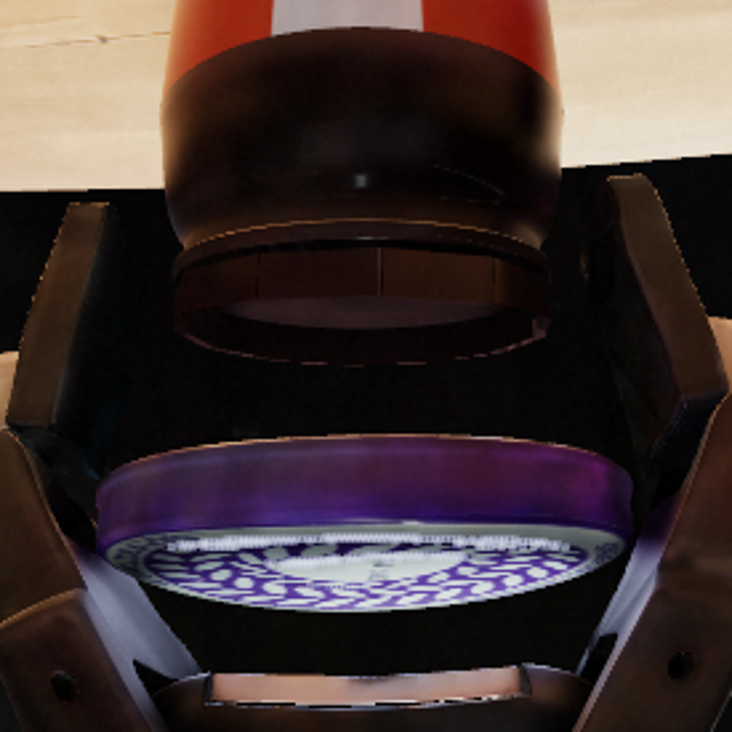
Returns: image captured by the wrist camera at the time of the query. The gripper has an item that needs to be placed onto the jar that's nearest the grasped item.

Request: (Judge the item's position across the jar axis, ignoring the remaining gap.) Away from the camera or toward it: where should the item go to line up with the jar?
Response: Away from it
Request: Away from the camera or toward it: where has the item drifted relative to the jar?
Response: Toward it
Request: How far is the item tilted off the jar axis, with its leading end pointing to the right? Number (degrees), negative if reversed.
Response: -1.0
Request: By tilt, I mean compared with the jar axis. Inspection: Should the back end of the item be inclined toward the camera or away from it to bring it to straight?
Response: The back end should be inclined 18.1° away from the camera.
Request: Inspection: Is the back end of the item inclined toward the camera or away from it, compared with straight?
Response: The back end is inclined 18.1° toward the camera.
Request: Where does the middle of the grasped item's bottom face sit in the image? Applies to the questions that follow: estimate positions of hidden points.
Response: (364, 522)
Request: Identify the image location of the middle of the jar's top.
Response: (363, 340)
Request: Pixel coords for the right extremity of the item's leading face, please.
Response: (619, 501)
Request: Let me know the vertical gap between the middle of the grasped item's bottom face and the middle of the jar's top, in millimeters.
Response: 28 mm
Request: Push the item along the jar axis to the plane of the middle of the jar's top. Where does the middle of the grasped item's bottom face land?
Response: (363, 315)
